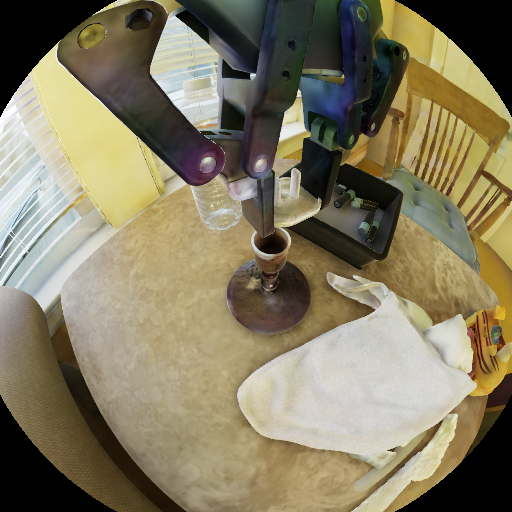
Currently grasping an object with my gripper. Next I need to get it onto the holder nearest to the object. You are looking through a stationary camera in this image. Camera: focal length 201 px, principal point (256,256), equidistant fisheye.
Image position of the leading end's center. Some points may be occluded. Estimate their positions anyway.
(285,201)
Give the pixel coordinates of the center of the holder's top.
(271,239)
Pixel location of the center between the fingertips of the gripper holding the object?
(287,211)
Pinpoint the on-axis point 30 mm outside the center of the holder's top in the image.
(272,209)
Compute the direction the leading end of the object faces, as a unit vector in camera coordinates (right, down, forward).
[0.05, 0.56, 0.83]
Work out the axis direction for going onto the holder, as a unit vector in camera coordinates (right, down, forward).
[0.03, 0.57, 0.82]
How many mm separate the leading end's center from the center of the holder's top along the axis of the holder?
42 mm
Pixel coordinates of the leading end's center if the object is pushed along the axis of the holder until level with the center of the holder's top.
(280,247)
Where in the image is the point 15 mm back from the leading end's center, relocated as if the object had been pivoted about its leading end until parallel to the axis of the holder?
(287,179)
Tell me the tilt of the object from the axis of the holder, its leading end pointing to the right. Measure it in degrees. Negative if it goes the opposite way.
1
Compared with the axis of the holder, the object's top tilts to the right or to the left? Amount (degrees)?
left, 1 degree
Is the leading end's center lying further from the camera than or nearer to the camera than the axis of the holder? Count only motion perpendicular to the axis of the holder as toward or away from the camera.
nearer
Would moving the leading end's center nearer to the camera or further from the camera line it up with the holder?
further
